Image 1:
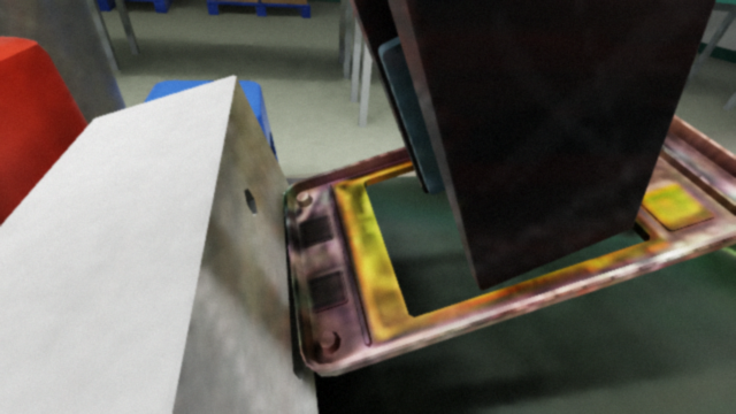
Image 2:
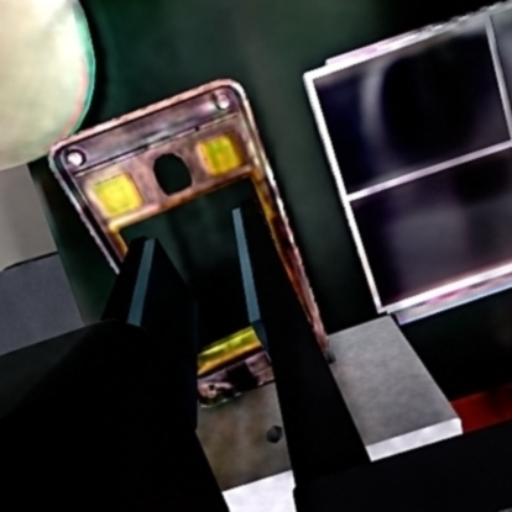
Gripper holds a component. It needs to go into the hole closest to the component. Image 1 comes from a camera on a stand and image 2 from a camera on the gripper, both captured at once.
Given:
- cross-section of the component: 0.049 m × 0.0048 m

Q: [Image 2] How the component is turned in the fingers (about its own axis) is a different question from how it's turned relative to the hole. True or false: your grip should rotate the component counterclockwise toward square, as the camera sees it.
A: False
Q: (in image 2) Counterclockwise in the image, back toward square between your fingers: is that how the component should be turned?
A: No
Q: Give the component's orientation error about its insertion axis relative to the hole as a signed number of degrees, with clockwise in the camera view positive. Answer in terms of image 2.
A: -8°
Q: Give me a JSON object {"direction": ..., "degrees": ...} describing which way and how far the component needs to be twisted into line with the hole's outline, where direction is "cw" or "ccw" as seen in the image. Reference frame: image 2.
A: {"direction": "cw", "degrees": 8}
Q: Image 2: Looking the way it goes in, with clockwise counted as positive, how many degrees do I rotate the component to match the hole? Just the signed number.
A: +8
